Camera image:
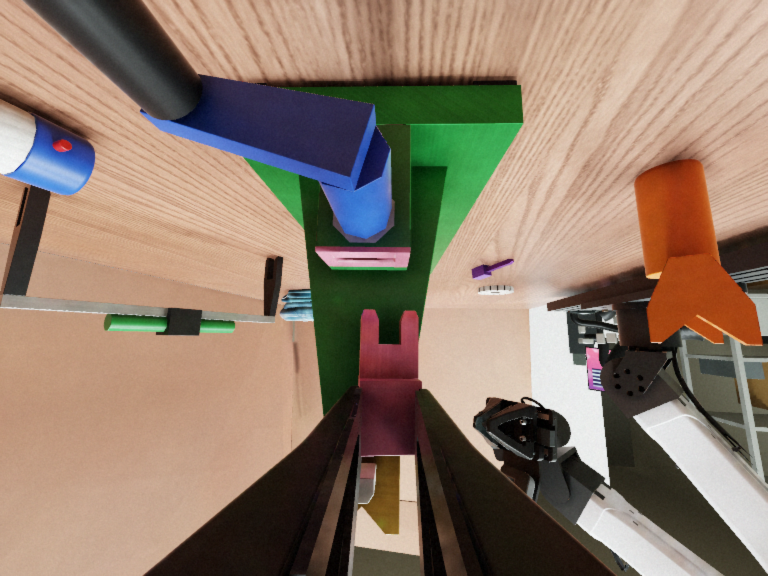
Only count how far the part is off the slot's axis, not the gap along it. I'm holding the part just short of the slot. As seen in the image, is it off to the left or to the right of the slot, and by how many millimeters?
To the right, 9.2 mm
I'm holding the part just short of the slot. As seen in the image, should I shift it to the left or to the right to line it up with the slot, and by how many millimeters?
To the left, 9.2 mm
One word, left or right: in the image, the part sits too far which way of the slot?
right
